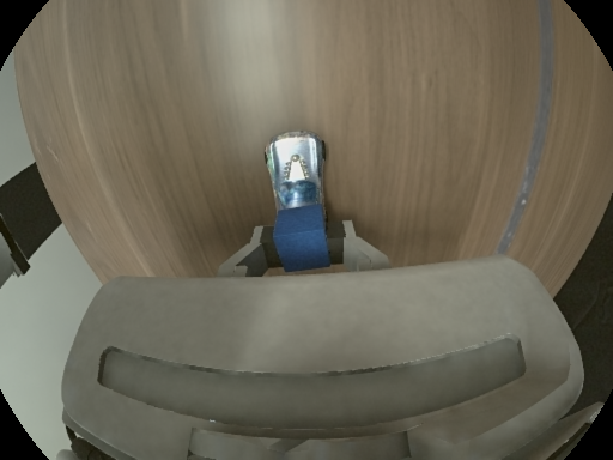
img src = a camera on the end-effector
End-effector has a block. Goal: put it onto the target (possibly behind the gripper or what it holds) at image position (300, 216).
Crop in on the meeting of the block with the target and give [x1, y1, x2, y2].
[240, 180, 360, 300]
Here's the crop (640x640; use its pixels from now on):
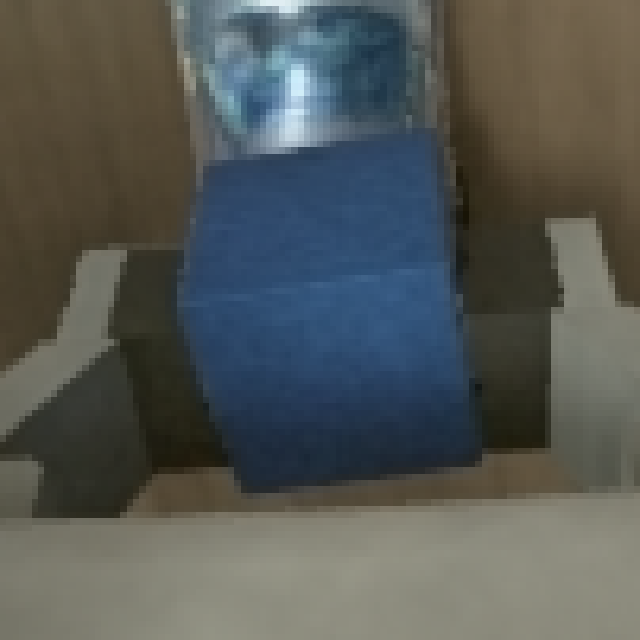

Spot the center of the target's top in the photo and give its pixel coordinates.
(321, 198)

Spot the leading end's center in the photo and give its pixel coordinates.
(339, 239)

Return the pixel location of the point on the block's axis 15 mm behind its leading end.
(338, 326)

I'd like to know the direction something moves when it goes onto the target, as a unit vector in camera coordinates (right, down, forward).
[-0.01, -0.59, 0.81]

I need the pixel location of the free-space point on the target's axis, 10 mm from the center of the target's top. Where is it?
(320, 251)

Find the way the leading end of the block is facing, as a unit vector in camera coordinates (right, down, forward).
[0.00, -0.59, 0.81]

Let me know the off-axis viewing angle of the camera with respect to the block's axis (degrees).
35

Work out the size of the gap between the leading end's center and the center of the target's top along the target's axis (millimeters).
2

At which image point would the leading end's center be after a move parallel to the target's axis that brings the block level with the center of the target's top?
(340, 229)

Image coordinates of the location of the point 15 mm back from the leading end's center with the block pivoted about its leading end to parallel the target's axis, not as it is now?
(339, 326)

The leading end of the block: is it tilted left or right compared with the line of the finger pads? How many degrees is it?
0 deg

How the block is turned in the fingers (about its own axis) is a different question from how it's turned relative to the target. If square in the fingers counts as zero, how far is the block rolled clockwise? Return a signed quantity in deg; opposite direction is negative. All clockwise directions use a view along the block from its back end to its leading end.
-6

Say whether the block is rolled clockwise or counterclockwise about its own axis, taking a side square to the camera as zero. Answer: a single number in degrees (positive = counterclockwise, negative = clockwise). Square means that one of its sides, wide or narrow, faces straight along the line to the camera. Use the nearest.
12

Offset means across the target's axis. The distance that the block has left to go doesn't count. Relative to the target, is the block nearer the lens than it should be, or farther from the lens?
Farther

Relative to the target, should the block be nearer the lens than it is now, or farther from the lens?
Nearer
